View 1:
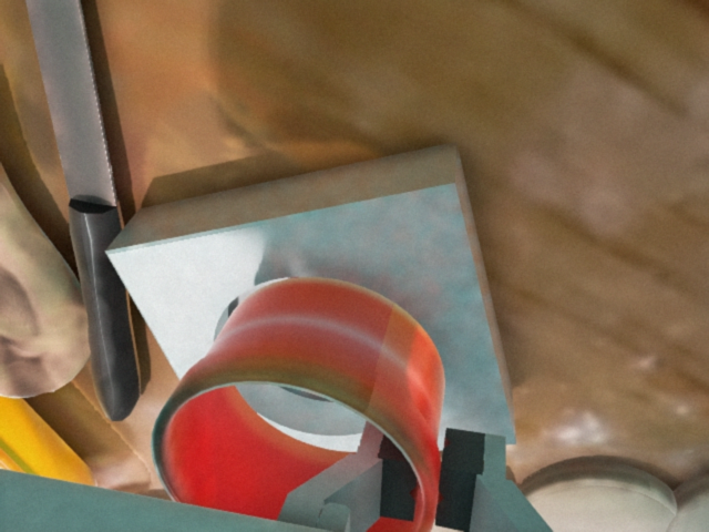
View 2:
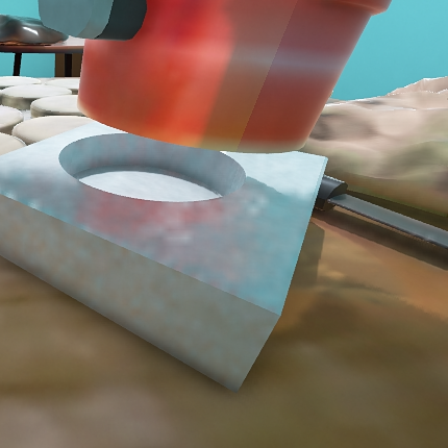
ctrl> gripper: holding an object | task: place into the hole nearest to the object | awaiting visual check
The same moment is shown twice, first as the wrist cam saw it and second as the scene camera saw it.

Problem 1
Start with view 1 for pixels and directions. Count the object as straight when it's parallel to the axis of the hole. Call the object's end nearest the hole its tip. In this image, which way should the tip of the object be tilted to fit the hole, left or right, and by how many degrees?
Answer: Left, 5 degrees
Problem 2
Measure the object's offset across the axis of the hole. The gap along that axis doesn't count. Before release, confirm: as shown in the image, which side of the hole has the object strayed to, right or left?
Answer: Right
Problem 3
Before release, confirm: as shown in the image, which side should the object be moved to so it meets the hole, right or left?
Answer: Left
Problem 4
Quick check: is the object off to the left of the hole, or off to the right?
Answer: It's off to the right.
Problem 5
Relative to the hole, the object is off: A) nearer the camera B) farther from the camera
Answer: A
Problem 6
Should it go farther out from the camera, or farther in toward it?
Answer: Farther out from the camera, 18 mm.
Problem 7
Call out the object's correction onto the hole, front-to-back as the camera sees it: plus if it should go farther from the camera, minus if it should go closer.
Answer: +18 mm
